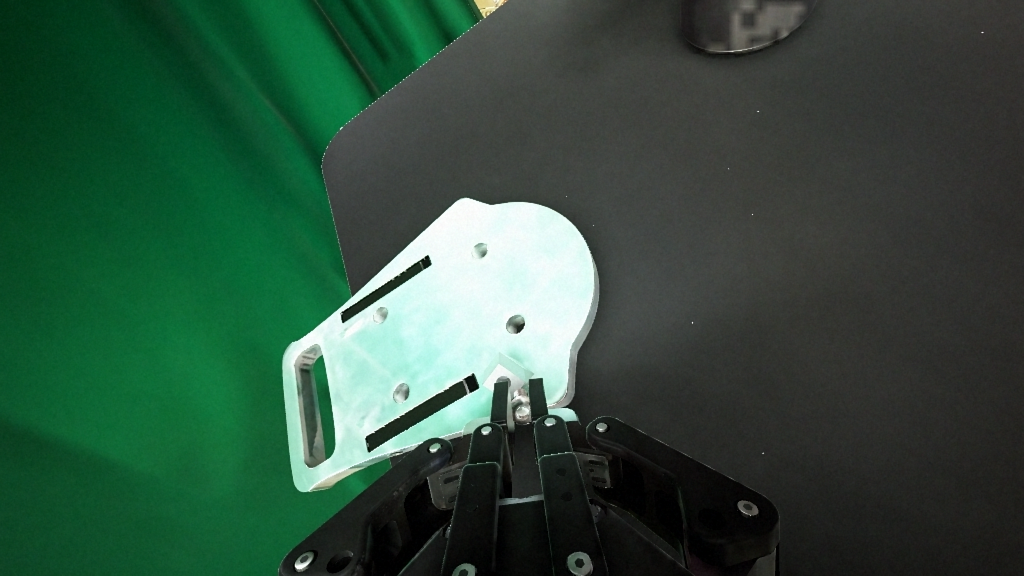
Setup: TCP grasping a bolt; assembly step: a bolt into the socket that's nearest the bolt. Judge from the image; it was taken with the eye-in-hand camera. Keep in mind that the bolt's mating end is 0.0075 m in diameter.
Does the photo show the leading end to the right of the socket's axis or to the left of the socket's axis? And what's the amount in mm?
Right, 9.1 mm
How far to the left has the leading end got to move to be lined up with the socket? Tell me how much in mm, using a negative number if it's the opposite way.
+9.1
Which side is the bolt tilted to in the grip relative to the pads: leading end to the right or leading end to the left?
Left
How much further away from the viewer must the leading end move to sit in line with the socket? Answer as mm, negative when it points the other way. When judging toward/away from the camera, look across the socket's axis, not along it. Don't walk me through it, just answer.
-7.4
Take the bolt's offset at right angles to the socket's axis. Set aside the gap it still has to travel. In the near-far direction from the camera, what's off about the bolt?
It's too far from the camera.
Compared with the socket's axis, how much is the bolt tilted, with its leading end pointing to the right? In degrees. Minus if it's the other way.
+1
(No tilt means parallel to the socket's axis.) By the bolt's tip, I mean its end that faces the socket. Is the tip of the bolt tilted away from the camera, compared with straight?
Yes
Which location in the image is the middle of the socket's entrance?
[503, 383]
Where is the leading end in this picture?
[521, 395]
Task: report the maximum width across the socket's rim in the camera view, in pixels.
15 px
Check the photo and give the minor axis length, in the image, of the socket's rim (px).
14 px
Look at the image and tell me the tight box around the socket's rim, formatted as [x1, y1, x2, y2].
[495, 375, 511, 390]
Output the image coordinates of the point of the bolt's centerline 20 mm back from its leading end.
[522, 410]
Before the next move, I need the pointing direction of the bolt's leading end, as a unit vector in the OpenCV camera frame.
[-0.01, -0.07, 1.00]
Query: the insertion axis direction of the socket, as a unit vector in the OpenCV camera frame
[-0.03, -0.16, 0.99]
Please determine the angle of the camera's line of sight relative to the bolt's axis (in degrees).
21°
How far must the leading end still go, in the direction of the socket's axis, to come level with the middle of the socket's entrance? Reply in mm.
0.7 mm
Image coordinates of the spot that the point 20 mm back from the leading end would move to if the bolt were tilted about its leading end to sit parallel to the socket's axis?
[523, 414]
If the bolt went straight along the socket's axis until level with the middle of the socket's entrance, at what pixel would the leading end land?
[520, 394]
